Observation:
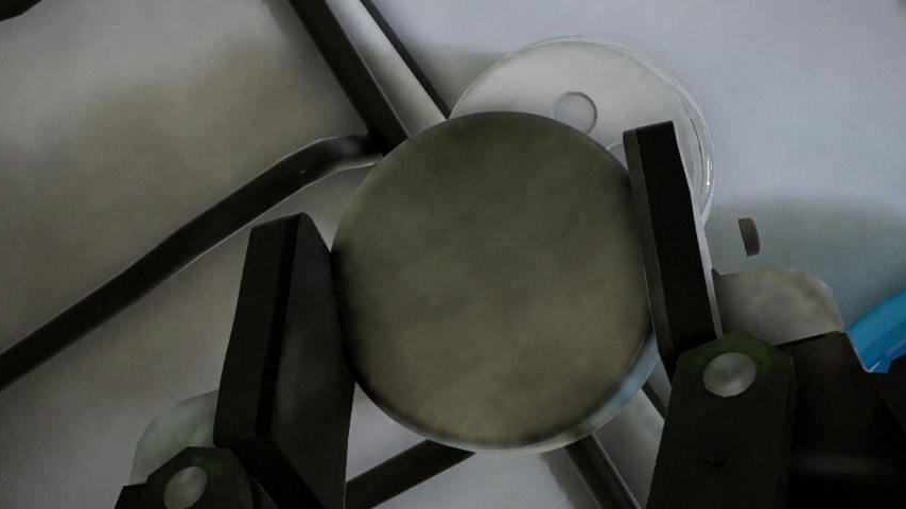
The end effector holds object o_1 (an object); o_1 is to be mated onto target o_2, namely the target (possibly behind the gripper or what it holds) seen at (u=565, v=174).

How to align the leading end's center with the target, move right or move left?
right
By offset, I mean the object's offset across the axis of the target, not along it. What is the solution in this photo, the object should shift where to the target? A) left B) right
B
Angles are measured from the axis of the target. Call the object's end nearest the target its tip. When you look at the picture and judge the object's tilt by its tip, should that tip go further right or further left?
The tip should go further left.
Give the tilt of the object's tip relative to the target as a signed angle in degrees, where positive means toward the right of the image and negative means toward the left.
+4.1°
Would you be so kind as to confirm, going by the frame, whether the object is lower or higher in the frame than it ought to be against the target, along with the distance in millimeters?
Lower, 16 mm
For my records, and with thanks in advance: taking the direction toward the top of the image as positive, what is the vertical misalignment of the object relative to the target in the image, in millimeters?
-16 mm
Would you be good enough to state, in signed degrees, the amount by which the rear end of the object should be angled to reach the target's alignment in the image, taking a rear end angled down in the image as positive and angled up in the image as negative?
+16.2°
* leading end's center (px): (510, 292)
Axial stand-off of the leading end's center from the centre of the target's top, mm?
Can't tell exactly when looking along the axis: probably 2 to 21 mm. A look from the side would help.
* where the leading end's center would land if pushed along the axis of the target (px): (520, 285)
